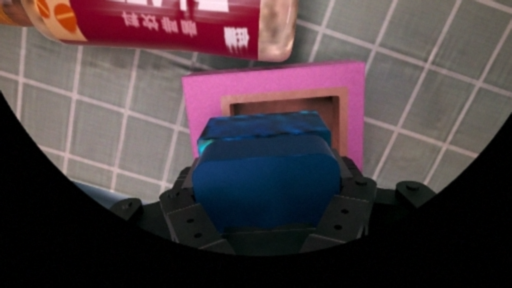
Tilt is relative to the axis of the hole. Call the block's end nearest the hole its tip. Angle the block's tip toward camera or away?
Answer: away
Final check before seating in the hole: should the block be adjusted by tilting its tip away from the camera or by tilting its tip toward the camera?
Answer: It should be adjusted by tilting its tip 2.8° away from the camera.
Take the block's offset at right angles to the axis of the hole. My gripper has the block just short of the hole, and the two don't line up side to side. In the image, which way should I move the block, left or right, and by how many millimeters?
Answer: Right, 13.5 mm
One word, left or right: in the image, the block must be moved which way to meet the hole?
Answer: right
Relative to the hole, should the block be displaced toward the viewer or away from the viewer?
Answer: Toward the viewer
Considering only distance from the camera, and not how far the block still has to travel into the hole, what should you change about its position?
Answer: Move it closer to the camera
